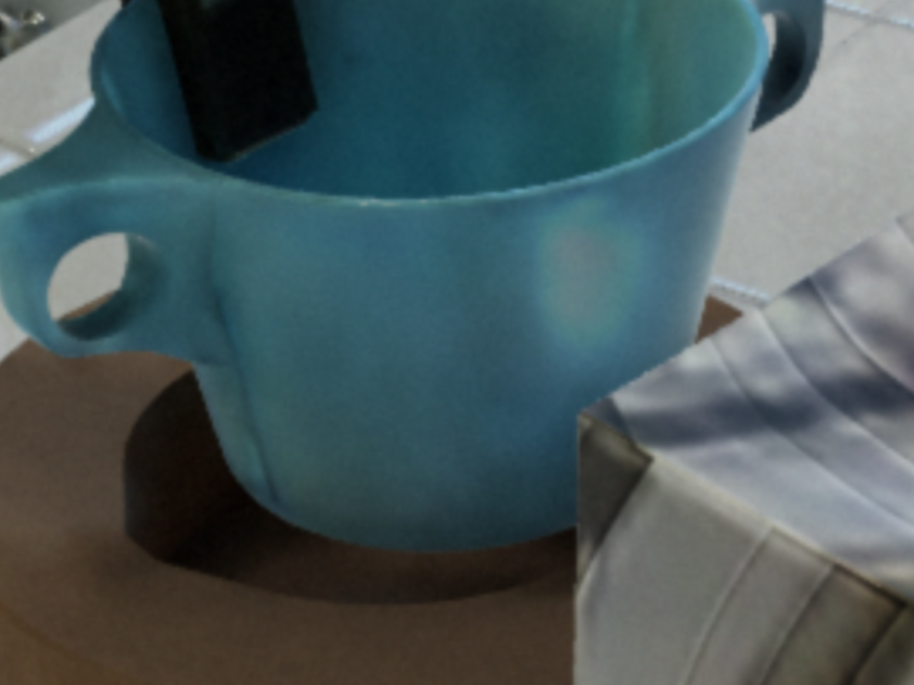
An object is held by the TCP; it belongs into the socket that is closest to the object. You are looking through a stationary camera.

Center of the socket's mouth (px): (393, 453)
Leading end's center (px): (445, 439)
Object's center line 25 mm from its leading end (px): (440, 294)
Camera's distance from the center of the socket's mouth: 64.1 cm
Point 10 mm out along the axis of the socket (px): (392, 396)
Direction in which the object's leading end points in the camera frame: [0.05, 0.89, 0.44]
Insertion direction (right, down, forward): [0.04, 0.89, 0.45]
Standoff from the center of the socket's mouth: 3 mm
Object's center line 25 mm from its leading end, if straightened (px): (442, 295)
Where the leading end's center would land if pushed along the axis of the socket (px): (446, 456)
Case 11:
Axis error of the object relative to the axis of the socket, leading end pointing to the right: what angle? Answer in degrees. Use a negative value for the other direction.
1
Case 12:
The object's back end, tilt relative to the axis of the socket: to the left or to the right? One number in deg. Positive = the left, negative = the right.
1
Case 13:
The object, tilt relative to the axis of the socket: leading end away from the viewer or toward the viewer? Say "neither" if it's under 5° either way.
neither
